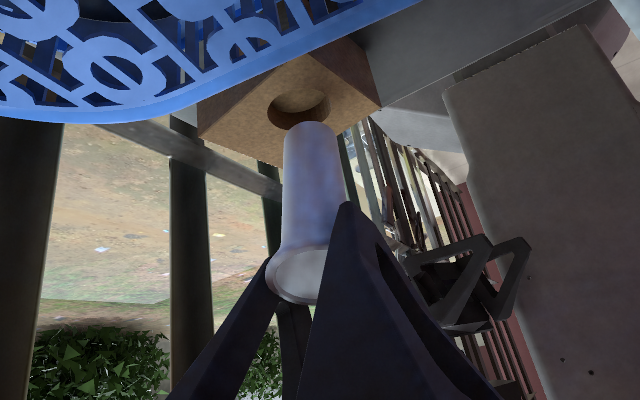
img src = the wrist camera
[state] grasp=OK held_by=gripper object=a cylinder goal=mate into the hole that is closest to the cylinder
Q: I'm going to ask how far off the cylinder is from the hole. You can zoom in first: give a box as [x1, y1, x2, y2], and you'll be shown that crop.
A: [150, 40, 450, 340]
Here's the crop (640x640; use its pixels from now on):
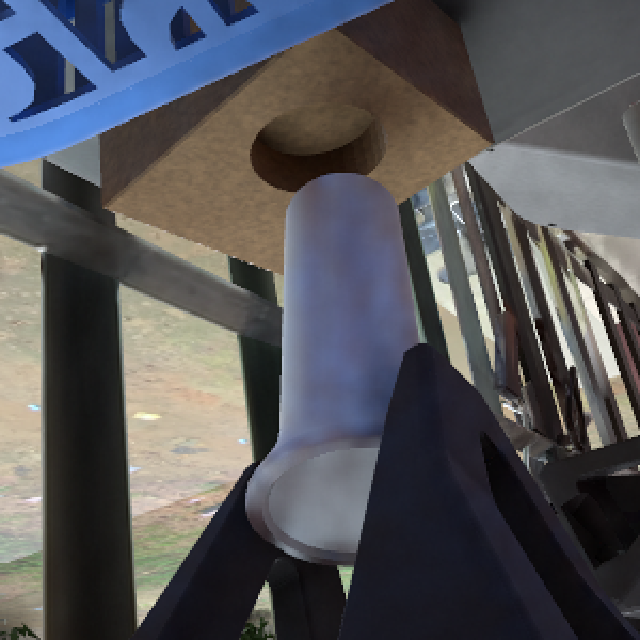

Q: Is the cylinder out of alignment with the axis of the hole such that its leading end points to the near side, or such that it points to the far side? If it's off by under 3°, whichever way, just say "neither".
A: Far side

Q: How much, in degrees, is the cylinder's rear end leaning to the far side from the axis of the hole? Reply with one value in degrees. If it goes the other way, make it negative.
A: -21

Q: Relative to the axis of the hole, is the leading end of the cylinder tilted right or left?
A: Right
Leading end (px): (342,220)
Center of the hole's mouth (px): (319,151)
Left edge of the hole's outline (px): (251,164)
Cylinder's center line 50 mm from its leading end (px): (356,417)
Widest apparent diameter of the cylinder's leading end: 113 px
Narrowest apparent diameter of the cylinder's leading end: 93 px
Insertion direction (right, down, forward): [-0.17, -0.89, 0.41]
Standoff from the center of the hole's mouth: 17.2 mm
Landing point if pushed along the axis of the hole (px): (329,149)
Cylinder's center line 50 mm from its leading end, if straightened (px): (389,467)
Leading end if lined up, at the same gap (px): (332,222)
